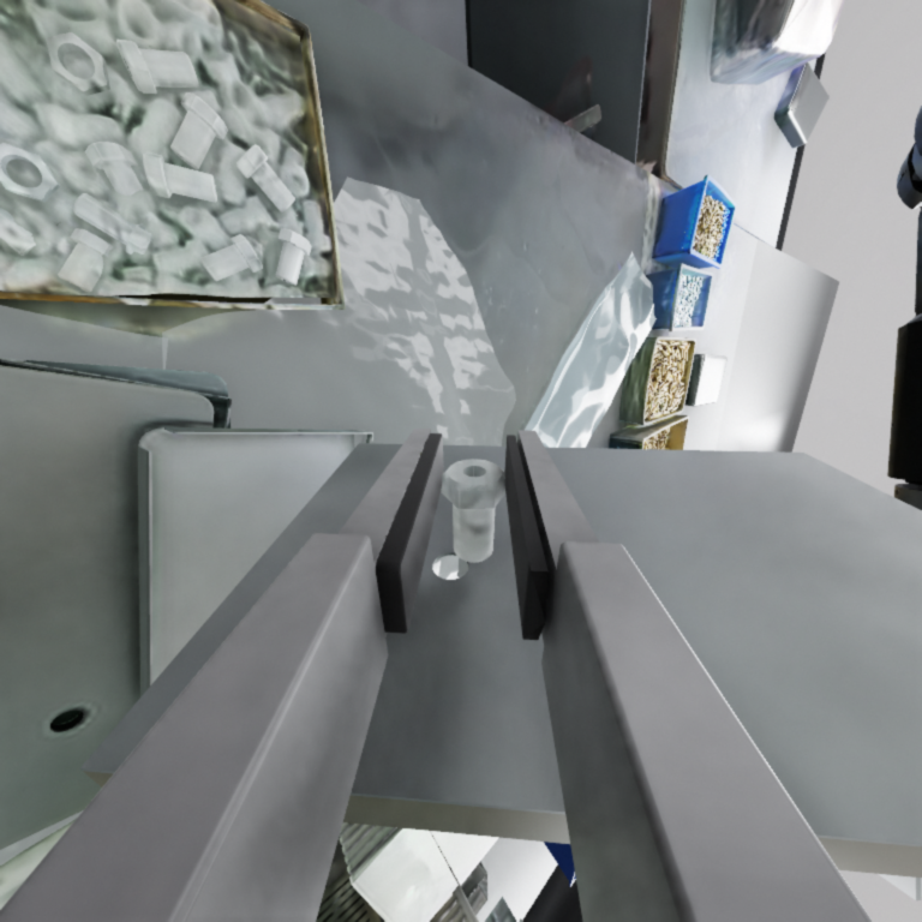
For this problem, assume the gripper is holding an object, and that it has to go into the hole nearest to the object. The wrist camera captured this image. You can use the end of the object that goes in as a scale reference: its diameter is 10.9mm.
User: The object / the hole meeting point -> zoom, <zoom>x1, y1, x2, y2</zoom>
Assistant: <zoom>380, 430, 590, 640</zoom>
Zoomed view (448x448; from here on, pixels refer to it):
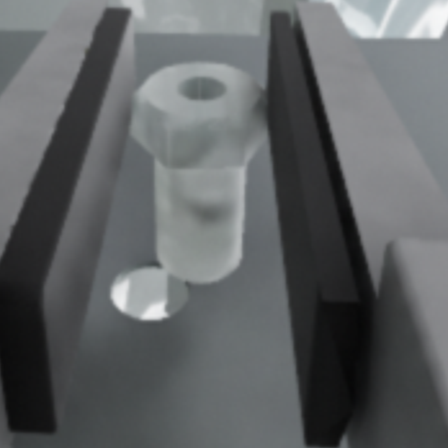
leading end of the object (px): [198, 256]
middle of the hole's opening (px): [150, 290]
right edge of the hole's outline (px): [190, 289]
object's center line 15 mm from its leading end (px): [200, 160]
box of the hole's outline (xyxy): [111, 262, 189, 320]
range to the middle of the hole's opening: 10.7 cm
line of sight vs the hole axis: 45°
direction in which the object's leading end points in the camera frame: [0.00, 0.89, 0.45]
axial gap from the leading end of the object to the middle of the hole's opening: 11.4 mm
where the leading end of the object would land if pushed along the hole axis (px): [198, 319]
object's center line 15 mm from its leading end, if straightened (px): [199, 161]
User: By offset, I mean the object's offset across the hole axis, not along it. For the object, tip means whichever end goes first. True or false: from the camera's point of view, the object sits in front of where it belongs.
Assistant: True
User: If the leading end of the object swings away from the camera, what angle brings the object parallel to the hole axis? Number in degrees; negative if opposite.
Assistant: 0
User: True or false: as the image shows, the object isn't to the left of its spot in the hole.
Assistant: True
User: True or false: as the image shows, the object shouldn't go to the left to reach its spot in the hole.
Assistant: False
